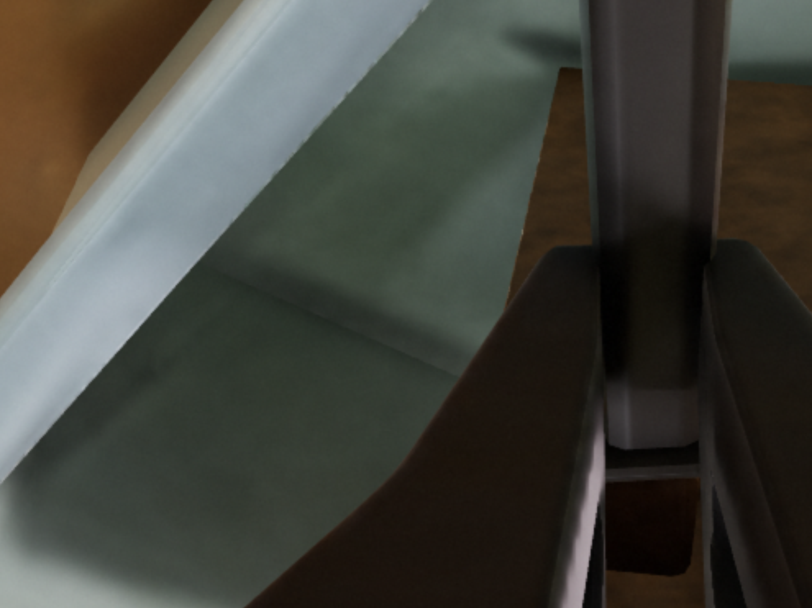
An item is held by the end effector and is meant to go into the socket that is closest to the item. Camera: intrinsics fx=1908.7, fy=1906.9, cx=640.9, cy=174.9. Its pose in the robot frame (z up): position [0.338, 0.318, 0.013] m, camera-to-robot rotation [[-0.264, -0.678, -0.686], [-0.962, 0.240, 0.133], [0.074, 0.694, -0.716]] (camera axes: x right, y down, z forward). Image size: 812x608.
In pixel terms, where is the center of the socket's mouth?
(607, 512)

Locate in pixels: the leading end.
(630, 431)

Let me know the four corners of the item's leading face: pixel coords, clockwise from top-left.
(550, 383), (705, 375), (714, 481), (553, 490)

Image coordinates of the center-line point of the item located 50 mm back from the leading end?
(622, 21)

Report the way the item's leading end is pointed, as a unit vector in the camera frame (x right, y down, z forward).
[0.00, 0.50, 0.86]

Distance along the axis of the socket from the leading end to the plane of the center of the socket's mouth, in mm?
5 mm

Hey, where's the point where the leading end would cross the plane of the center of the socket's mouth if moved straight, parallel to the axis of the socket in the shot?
(631, 472)

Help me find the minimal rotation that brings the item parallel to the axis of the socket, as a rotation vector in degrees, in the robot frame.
[4, 15, -1]

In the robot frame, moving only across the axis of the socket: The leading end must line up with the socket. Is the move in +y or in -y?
+y

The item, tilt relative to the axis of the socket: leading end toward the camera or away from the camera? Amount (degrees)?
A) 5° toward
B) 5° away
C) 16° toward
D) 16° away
D

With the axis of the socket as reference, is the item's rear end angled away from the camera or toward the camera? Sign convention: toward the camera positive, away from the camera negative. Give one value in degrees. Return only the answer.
+16

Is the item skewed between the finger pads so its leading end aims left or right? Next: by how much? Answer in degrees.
0°

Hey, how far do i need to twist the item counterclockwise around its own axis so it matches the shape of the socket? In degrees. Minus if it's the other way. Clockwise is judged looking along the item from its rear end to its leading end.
-10

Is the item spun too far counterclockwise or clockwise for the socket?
Counterclockwise

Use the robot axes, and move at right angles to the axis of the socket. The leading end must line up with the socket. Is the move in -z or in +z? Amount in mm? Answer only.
+z, 3 mm

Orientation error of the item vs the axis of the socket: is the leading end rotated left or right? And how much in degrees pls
0°

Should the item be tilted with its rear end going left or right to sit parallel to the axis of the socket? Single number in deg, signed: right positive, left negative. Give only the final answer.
0

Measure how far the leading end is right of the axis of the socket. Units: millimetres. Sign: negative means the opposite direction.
+2

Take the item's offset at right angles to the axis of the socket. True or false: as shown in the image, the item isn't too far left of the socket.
True

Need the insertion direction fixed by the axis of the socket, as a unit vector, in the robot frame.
[-0.97, 0.26, 0.00]

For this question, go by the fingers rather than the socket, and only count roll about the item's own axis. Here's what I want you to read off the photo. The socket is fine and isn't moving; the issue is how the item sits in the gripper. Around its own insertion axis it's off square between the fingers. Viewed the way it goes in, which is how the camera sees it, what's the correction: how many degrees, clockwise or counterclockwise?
2 degrees clockwise

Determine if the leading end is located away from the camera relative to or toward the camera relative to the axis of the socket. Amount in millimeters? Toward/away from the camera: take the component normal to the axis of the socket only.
away, 3 mm

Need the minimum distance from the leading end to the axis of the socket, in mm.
4 mm
